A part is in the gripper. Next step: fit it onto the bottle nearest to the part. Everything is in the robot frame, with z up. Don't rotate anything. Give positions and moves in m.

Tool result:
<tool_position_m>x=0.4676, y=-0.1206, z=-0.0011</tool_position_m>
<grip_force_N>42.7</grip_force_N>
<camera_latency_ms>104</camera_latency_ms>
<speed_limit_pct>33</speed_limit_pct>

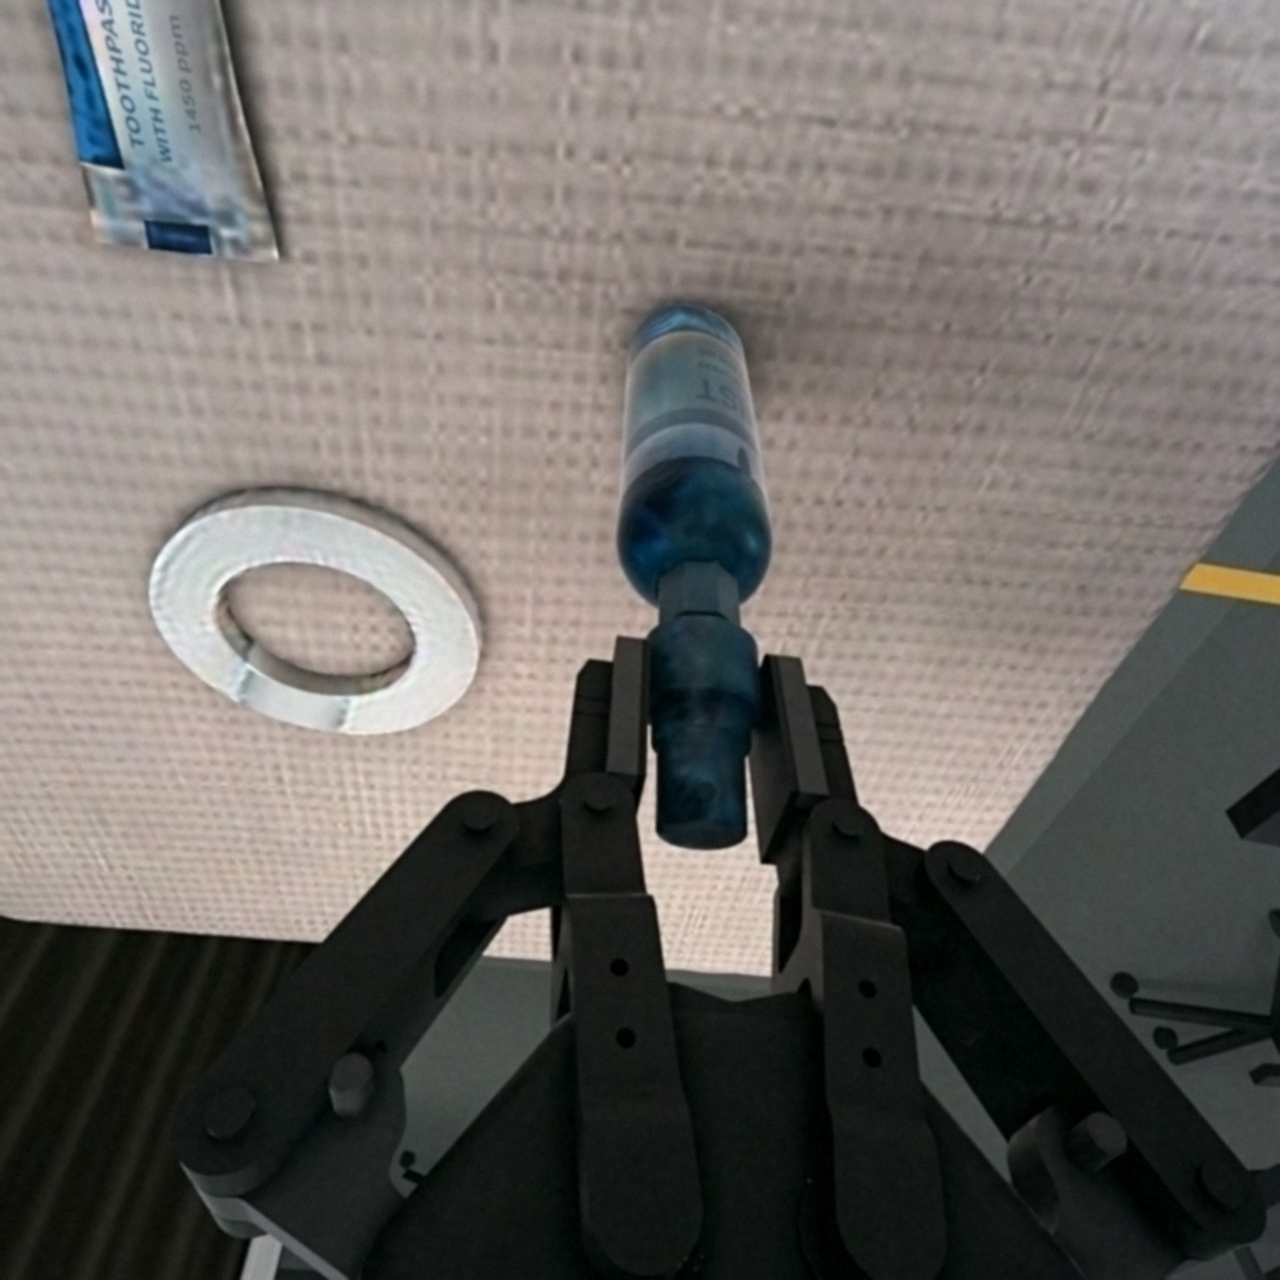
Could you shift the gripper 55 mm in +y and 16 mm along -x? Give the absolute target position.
x=0.4516, y=-0.0656, z=-0.0011

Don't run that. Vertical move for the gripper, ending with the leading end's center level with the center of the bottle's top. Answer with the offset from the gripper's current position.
x=0.0000, y=0.0000, z=-0.0036
